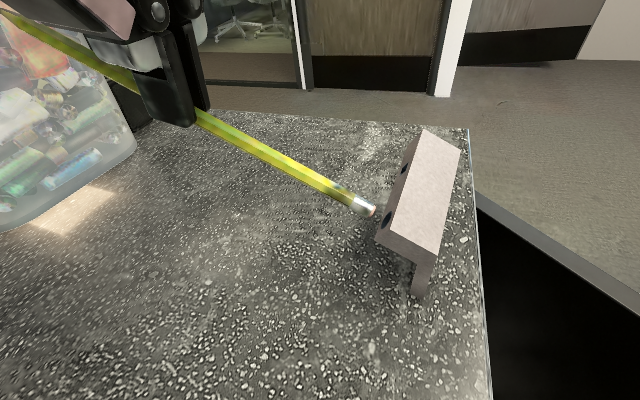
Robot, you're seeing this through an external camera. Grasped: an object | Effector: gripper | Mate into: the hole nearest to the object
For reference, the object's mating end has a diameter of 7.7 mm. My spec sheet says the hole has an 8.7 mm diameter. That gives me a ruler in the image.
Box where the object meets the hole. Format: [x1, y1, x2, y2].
[300, 160, 410, 270]
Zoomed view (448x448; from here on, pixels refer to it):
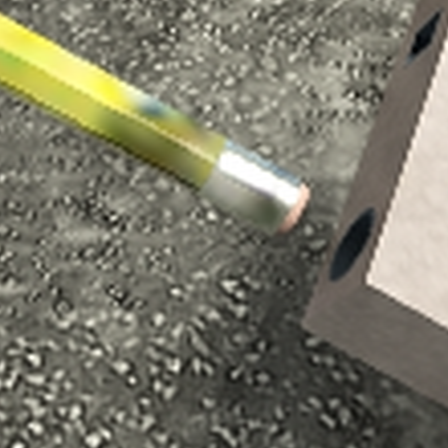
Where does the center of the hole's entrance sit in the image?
x=351, y=244
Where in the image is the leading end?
x=297, y=210
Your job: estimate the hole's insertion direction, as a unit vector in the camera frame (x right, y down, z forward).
[0.88, 0.48, 0.05]
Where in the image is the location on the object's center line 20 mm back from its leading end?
x=147, y=128
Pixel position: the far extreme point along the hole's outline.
x=343, y=239
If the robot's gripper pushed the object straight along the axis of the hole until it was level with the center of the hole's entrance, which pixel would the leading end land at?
x=359, y=244
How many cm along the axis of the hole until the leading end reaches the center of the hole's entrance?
0.84 cm
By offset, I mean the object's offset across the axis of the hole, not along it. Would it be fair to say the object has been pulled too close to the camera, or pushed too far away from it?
pulled
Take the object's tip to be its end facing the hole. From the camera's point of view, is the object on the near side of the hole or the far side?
The near side.
